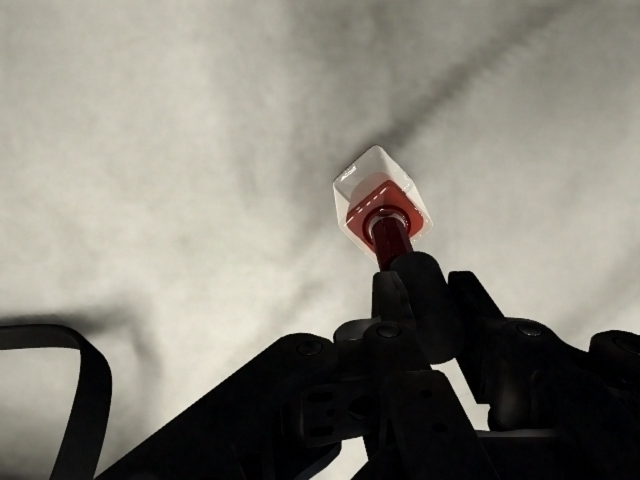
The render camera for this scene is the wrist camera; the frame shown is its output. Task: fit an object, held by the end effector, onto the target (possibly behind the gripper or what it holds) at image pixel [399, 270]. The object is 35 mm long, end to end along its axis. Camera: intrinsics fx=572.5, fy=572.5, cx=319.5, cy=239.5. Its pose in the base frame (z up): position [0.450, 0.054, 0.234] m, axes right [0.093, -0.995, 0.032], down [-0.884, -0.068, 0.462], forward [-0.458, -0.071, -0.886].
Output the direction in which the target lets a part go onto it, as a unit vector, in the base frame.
[0.00, 0.00, -1.00]

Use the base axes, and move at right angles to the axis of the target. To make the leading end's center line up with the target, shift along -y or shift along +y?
+y

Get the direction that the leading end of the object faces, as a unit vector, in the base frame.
[-0.01, -0.01, -1.00]
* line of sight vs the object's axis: 32°

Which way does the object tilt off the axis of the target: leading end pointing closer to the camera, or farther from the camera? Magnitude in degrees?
1° farther
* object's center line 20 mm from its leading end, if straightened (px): [426, 310]

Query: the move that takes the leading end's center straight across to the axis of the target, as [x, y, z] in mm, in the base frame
[-1.6, 3.5, 0.0]
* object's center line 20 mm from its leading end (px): [425, 309]
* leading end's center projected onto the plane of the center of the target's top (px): [411, 267]
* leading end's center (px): [413, 274]

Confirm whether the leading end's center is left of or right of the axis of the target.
right
